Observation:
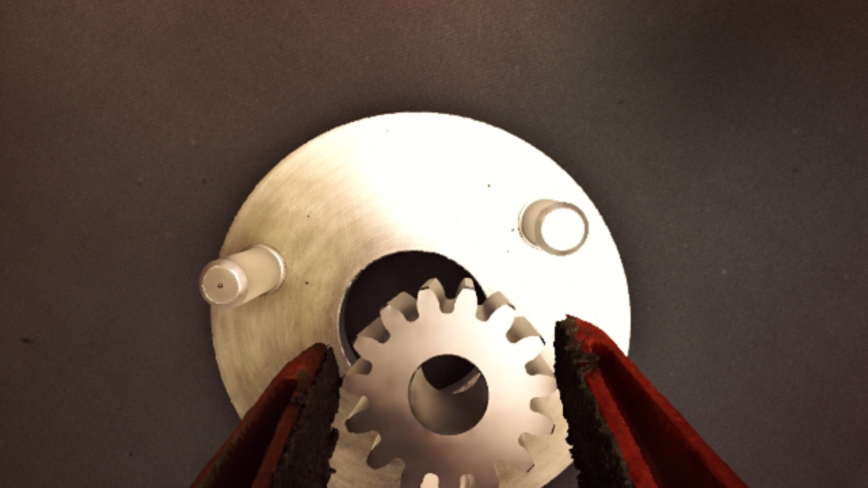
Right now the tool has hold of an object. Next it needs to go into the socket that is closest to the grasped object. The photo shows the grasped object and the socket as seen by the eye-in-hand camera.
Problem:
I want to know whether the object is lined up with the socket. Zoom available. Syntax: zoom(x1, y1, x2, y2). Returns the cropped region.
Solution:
zoom(260, 48, 700, 488)
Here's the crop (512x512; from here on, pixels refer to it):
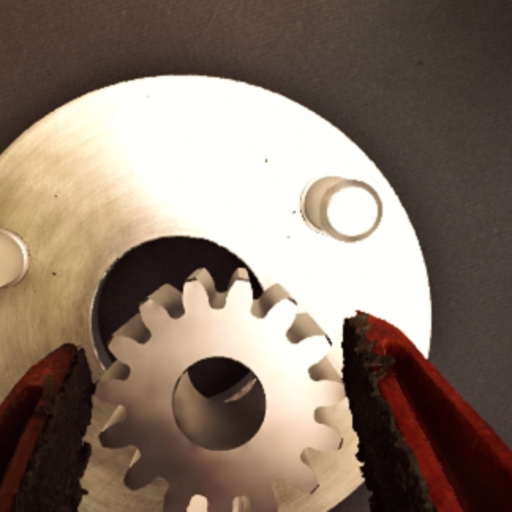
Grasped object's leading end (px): (222, 366)
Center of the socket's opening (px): (180, 325)
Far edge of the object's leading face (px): (201, 463)
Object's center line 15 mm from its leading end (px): (220, 386)
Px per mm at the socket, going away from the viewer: 3.5
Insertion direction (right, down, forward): [0.06, -0.12, 0.99]
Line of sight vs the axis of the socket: 18°
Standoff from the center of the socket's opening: 36 mm
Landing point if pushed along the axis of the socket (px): (226, 318)
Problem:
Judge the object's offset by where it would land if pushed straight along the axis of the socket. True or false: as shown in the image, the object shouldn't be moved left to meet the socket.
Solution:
False
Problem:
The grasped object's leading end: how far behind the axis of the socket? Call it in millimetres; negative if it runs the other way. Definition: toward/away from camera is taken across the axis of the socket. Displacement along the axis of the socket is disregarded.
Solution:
-5
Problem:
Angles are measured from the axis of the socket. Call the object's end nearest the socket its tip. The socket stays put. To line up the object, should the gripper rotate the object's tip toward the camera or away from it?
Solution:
Rotate the tip 7° toward the camera.
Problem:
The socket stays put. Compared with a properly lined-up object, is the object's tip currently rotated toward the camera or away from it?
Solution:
The tip is rotated 7° away from the camera.
